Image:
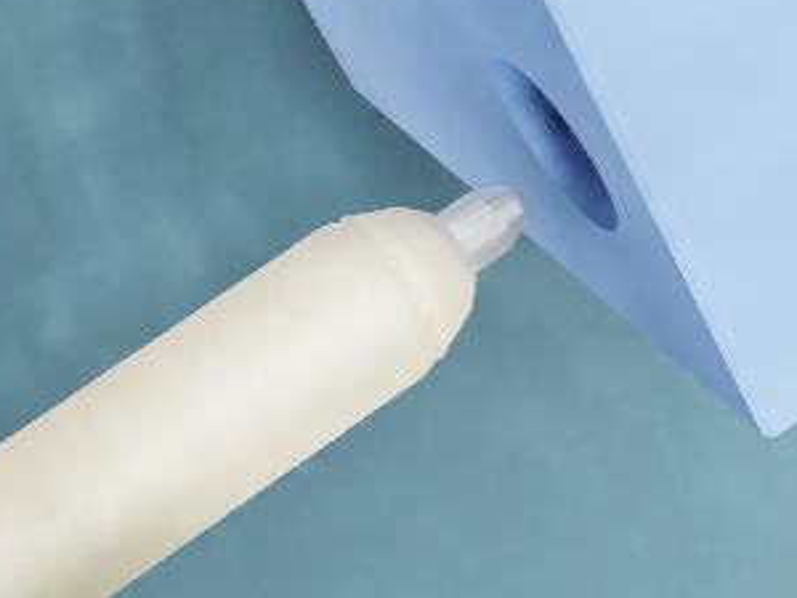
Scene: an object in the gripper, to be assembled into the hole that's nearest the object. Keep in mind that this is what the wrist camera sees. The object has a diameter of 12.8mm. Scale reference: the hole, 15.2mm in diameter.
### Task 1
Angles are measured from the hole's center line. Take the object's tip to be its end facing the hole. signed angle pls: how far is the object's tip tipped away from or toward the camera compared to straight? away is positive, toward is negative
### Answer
+11°
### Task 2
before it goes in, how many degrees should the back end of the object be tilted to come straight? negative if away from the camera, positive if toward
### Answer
-11°
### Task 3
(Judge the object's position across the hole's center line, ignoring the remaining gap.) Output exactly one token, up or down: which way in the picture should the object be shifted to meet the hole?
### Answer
up
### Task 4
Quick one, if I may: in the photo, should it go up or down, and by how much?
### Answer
Up, 2 mm
